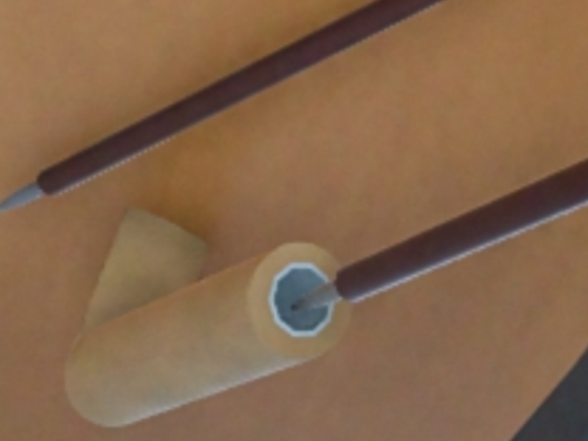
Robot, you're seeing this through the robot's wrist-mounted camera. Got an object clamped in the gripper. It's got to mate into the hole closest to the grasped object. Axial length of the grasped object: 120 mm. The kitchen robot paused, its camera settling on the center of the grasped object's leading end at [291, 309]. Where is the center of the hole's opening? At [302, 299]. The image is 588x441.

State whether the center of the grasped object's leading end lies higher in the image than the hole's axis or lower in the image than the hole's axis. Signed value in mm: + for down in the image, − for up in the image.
+1
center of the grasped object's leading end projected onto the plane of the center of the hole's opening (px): [288, 310]
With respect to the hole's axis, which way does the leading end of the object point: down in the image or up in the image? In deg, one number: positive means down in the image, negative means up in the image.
+1.2
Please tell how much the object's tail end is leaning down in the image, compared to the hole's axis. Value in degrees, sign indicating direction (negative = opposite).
-1.2
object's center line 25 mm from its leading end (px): [420, 252]
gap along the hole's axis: 1 mm
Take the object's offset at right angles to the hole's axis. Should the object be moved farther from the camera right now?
Yes
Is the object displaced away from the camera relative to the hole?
No
